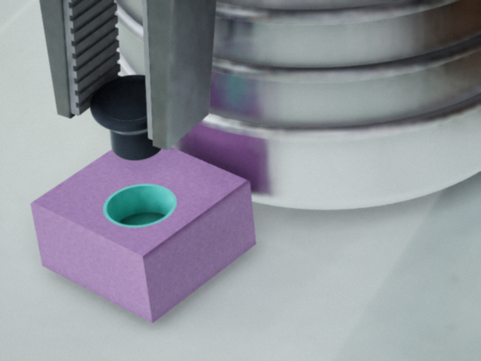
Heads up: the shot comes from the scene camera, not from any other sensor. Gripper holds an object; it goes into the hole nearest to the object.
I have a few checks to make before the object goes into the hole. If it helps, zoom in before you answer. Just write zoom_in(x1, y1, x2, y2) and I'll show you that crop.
zoom_in(70, 70, 260, 260)
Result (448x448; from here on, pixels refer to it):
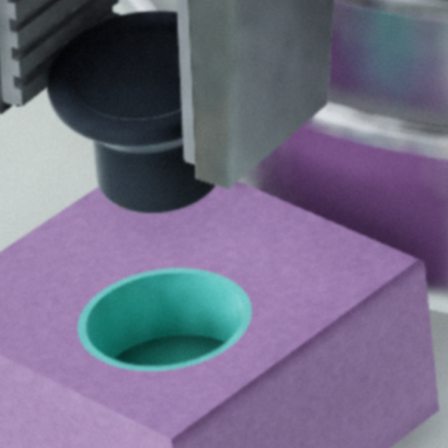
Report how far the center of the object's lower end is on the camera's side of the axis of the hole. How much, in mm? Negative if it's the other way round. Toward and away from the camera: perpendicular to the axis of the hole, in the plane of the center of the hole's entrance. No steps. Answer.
-0.6
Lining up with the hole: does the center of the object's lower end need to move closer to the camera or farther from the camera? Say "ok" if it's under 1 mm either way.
ok
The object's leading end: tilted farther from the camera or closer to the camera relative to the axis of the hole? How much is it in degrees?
Farther, 7 degrees
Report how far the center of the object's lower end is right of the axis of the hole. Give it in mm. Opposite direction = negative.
2.1
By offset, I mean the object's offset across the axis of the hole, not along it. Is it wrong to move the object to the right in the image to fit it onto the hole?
Yes
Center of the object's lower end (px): [160, 173]
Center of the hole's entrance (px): [164, 318]
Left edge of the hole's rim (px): [85, 330]
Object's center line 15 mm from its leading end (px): [146, 81]
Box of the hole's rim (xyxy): [86, 272, 243, 366]
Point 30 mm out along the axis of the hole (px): [136, 126]
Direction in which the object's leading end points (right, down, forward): [0.08, 0.75, 0.66]
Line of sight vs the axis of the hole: 55 degrees
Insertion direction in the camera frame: [0.08, 0.82, 0.57]
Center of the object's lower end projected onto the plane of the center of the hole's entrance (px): [180, 313]
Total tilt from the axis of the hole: 7 degrees
